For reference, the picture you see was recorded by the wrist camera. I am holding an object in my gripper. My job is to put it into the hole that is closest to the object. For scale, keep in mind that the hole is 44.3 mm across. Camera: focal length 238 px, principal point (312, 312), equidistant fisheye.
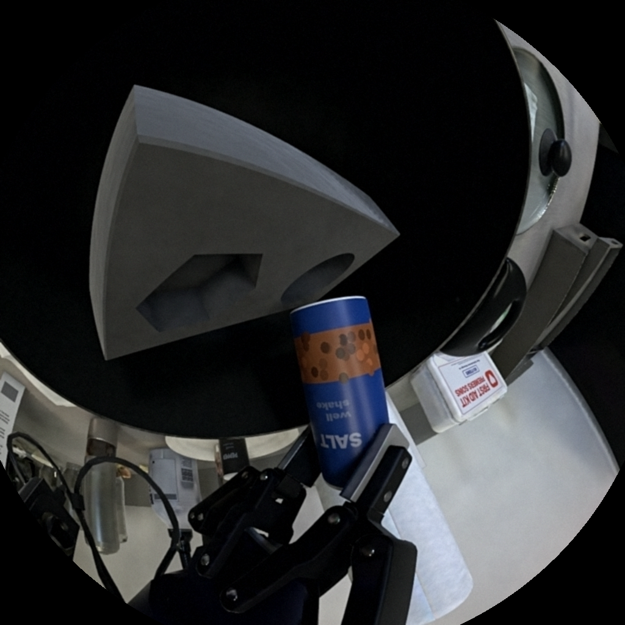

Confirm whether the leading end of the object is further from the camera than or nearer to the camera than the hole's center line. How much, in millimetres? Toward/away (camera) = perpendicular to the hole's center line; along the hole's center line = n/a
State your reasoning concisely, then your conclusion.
Leading end at (328, 306), hole at (318, 279)
Gap along the axis ≈ 14.7 mm
Pushed straight in, it lands at (312, 281)
Its miss has a component of 1.6 px nearer to the camera
Scale that way ≈ 0.52 px/mm
Offset = 1.6 / 0.52 = 3.1 mm
Final answer: Nearer, 3.1 mm

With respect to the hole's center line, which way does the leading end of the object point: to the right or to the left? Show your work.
Leading end at (328, 306)
50 mm back along its center line: (347, 406)
If it were straight, that would be at (381, 392)
The difference has a component of 35.6 px to the left
At about 2.05 px/mm, that's 35.6 / 2.05 = 17.4 mm
Its rear end leans asin(17.4 / 50) = 20° that way, so its leading end points to the right
Final answer: Right

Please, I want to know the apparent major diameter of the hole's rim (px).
87 px

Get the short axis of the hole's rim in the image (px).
23 px

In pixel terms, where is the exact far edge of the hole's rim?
(323, 288)

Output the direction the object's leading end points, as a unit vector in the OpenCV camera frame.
[-0.19, -0.97, 0.14]
